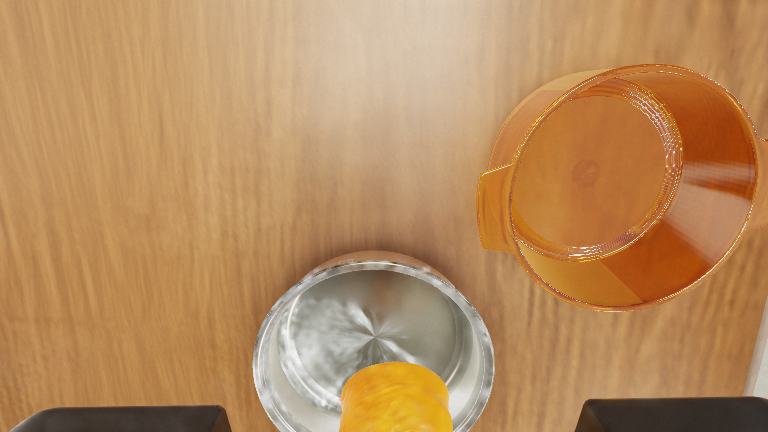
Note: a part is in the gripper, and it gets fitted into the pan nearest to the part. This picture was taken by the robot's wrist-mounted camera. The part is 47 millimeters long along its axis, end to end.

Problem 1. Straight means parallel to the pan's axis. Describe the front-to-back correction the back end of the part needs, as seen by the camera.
Leaning toward the camera

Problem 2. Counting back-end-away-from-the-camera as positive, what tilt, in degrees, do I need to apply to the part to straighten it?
-15 degrees

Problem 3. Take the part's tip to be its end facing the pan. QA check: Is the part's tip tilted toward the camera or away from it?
The tip is tilted 15° toward the camera.

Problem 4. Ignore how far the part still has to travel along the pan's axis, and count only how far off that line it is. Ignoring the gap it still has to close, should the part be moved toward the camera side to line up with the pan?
No

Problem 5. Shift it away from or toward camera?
Away

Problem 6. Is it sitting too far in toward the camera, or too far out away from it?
Too far in toward the camera

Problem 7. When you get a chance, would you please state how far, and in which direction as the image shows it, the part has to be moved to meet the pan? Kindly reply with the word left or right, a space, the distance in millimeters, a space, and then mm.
left 7.9 mm

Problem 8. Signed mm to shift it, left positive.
7.9 mm
